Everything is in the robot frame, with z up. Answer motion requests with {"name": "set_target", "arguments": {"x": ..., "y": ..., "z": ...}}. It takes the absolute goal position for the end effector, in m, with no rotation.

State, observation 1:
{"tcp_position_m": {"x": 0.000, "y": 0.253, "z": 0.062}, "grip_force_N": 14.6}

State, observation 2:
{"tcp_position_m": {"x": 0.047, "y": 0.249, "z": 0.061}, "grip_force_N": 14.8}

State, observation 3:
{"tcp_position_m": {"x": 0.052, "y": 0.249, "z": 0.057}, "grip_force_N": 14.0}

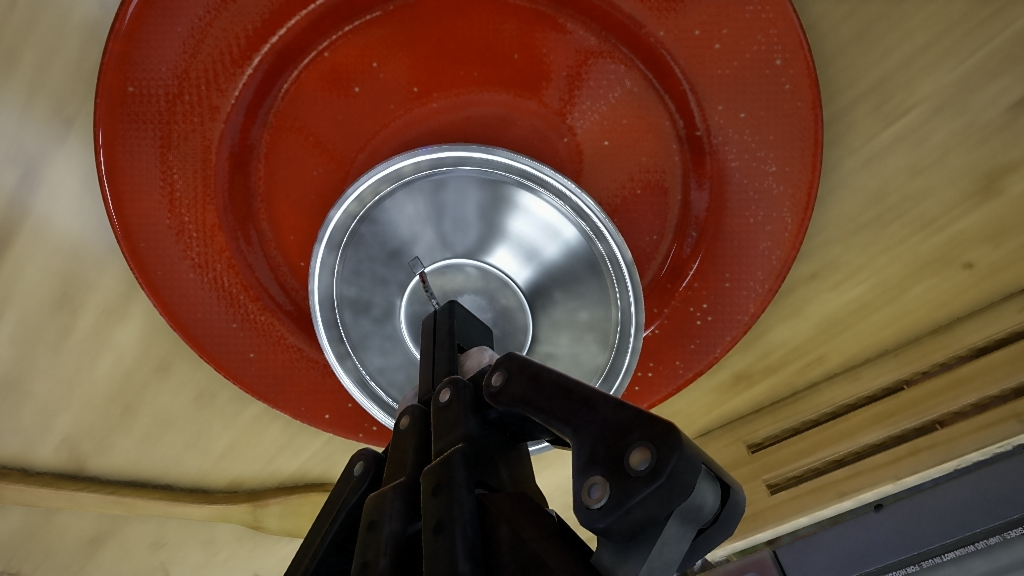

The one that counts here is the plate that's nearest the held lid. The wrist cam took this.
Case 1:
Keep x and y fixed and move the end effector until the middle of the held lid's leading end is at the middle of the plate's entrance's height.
{"name": "set_target", "arguments": {"x": 0.052, "y": 0.249, "z": 0.036}}

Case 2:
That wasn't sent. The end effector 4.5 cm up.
{"name": "set_target", "arguments": {"x": 0.052, "y": 0.249, "z": 0.102}}
